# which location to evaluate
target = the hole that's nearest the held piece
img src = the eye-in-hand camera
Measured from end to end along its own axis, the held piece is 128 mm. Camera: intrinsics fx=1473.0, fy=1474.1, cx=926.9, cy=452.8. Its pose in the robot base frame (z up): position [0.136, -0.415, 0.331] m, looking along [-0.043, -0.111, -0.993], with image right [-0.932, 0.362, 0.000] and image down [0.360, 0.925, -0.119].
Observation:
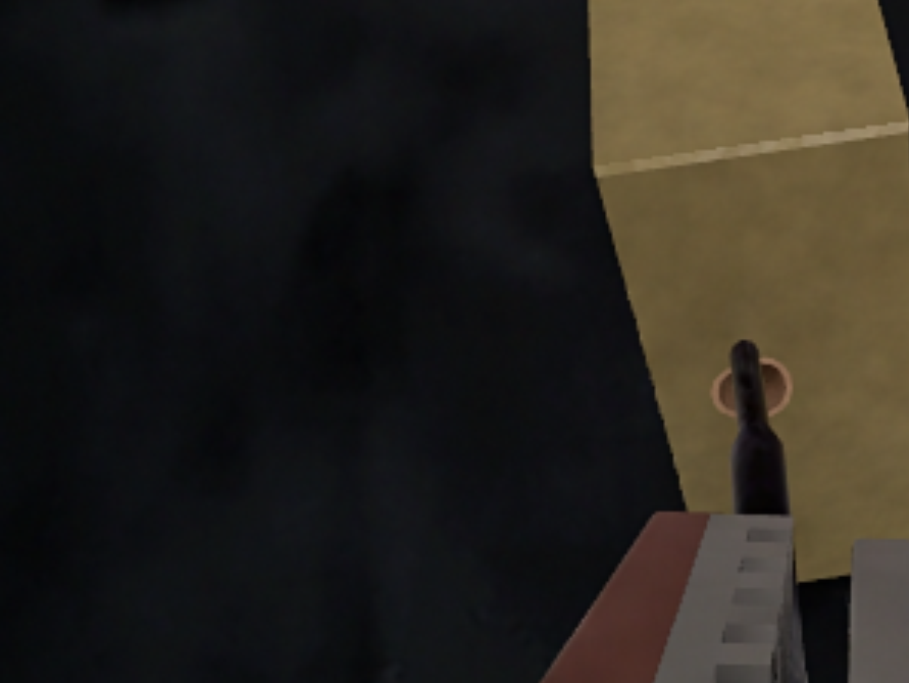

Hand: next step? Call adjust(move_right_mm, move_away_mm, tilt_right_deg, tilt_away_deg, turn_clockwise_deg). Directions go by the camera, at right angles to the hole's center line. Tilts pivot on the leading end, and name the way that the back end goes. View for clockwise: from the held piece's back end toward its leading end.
adjust(0.4, 6.1, -1, 2, 0)

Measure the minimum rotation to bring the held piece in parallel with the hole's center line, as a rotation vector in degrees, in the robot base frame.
[-2, 1, -1]

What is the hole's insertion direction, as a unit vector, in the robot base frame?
[-0.14, -0.81, -0.57]
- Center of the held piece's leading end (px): (744, 353)
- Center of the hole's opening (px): (753, 389)
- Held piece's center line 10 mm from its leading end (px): (757, 454)
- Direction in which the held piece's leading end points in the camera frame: [-0.18, -0.71, 0.69]
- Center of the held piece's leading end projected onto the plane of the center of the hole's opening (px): (741, 329)
